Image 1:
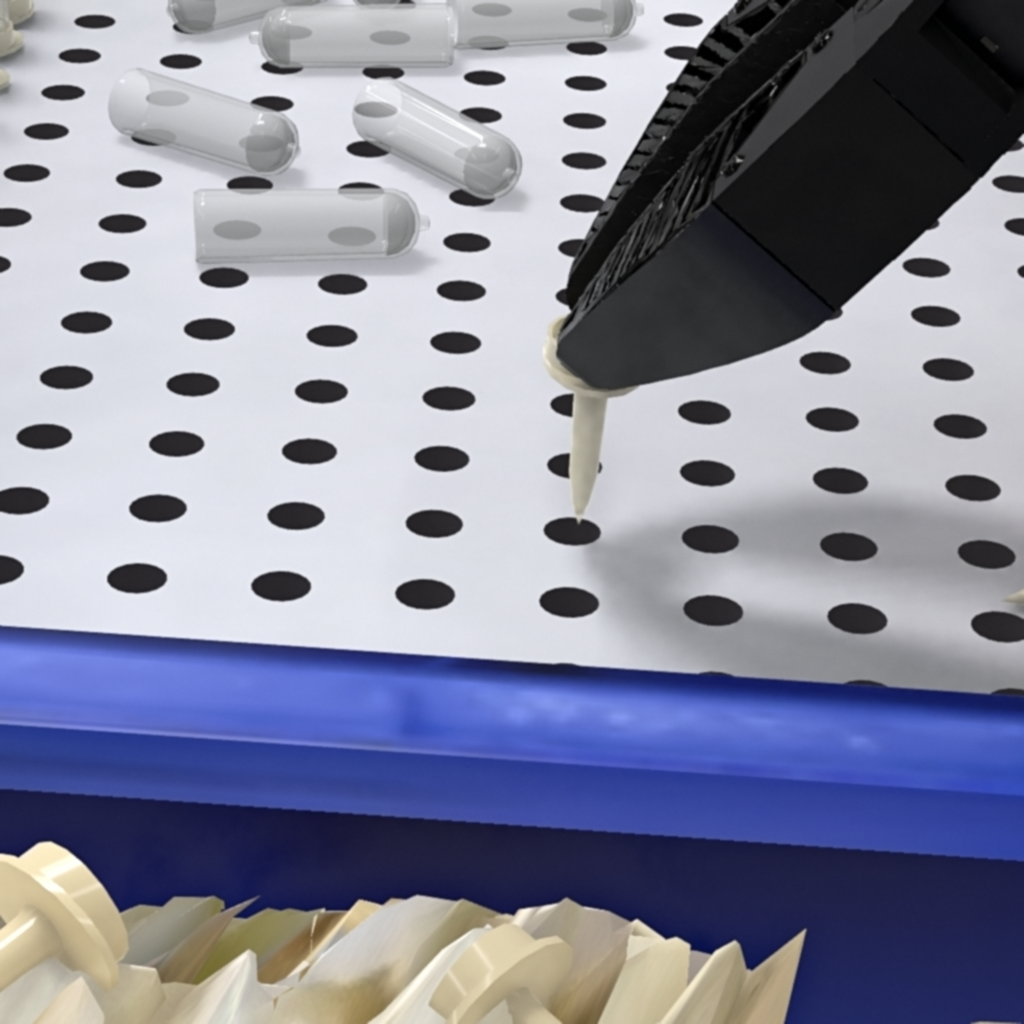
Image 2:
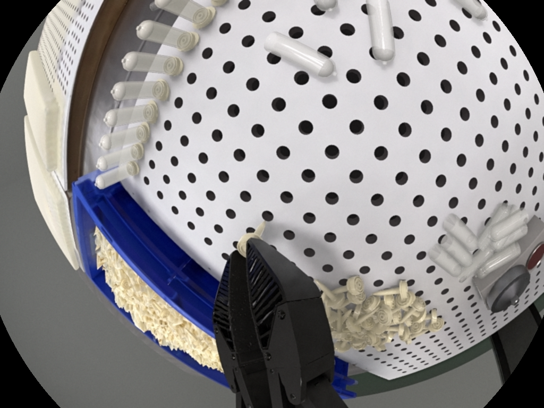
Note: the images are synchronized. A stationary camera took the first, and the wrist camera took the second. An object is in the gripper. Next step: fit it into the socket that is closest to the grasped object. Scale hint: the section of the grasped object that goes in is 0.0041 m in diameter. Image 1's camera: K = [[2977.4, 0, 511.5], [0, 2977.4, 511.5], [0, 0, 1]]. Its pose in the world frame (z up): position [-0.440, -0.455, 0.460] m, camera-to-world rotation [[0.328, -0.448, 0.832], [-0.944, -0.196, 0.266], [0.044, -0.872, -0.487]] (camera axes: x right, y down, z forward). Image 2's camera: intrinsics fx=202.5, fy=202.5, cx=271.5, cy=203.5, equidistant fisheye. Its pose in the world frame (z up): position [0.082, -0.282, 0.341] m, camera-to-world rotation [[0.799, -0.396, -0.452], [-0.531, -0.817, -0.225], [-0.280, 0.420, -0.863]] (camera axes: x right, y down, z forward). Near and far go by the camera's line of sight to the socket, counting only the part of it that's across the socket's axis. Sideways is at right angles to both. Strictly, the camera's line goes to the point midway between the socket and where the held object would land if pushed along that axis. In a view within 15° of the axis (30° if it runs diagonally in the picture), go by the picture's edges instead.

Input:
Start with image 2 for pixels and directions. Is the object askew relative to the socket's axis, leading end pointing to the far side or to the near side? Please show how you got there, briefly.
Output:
If it were straight, the object would be seen about 35° from end-on
It's seen about 38° from end-on
Its tail end leans 38 - 35 = 3° to the far side, so its leading end points to the near side
Answer: near side

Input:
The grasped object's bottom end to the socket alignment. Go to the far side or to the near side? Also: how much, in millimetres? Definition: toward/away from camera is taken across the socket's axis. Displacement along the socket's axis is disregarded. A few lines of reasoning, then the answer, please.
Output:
Image 2: leading end at [265, 220], socket at [267, 216]
Image 1: leading end at [578, 524], socket at [572, 531]
Let g be the gap along the axis, d the offset away from image 2's camera, and s the offset to the right in image 2
s ≈ 0.5 mm
In image 2 it looks 3.8 mm out along the axis: 0.56 g + 0.83 d = 3.8
In image 1 it looks 1.2 mm out along the axis: 0.87 g - 0.48 d + 0.1 s = 1.2
Solving: g = 2.8 mm, d = 2.7 mm
Answer: near side, 2.7 mm
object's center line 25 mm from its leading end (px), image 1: [590, 401]
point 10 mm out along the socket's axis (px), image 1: [575, 481]
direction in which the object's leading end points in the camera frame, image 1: [-0.07, 0.85, 0.53]
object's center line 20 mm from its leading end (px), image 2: [257, 234]
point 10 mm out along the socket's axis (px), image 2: [263, 222]
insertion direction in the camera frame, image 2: [0.28, -0.42, 0.86]
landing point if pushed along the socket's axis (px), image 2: [266, 218]
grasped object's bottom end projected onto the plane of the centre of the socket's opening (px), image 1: [577, 538]

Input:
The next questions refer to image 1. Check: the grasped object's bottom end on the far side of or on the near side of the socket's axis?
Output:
near side

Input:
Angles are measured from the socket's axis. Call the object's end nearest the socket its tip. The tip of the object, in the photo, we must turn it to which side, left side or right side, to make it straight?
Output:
right
